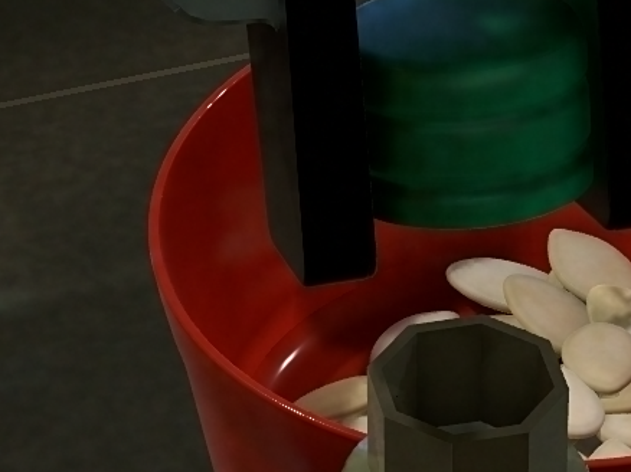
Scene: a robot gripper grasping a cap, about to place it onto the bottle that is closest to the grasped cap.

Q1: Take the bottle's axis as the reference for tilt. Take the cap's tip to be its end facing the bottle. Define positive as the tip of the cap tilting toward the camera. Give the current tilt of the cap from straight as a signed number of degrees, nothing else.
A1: 14.6
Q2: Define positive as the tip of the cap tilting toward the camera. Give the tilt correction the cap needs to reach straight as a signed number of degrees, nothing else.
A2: -14.6
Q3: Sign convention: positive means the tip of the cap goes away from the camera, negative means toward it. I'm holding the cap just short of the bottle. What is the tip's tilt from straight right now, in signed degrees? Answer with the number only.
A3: -14.6
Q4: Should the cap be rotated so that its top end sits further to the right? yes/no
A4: yes
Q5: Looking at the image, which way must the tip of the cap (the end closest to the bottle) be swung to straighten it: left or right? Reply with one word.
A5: left
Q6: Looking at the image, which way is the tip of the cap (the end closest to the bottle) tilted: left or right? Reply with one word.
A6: right
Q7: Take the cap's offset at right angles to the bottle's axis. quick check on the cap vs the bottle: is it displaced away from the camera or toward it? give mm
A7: away from the camera, 3.8 mm
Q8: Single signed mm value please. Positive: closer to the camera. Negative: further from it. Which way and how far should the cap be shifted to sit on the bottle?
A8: 3.8
